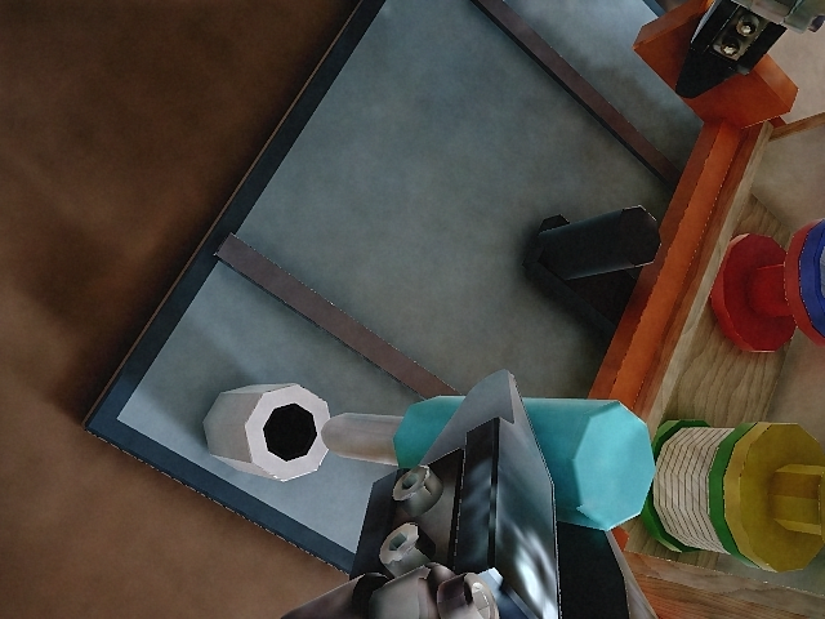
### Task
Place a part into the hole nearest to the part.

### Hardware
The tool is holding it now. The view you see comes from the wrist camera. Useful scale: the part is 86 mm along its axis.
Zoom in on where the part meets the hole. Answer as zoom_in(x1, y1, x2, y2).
zoom_in(220, 310, 430, 520)
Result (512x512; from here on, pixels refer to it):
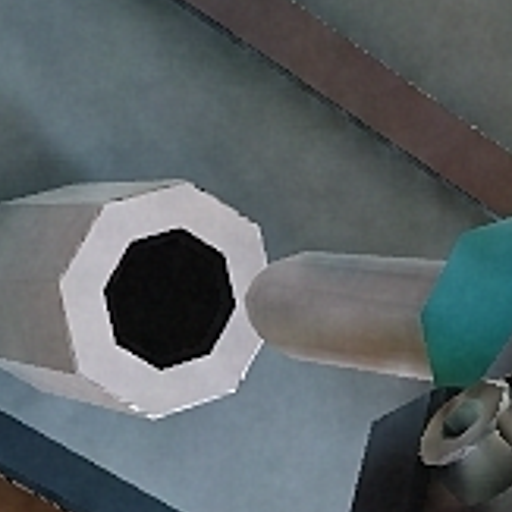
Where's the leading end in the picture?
(268,301)
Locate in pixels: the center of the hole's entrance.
(170,298)
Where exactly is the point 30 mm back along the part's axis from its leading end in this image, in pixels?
(442,320)
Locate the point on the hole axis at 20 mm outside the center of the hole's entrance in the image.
(250,306)
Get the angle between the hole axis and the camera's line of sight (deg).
21 degrees
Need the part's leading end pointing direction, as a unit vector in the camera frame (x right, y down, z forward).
[-0.55, 0.07, 0.83]
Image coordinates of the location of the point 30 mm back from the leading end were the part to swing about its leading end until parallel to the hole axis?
(417,315)
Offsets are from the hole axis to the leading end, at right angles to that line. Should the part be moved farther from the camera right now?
No
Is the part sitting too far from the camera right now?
Yes
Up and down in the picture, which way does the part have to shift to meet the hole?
Down
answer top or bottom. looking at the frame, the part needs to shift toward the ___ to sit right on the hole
bottom
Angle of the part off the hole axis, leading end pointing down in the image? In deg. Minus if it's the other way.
0
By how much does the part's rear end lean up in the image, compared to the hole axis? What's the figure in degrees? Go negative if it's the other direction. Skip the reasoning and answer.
0
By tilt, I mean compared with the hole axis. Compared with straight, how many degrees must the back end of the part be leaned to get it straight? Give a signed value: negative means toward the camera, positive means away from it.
-4°
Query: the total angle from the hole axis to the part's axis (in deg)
4 degrees
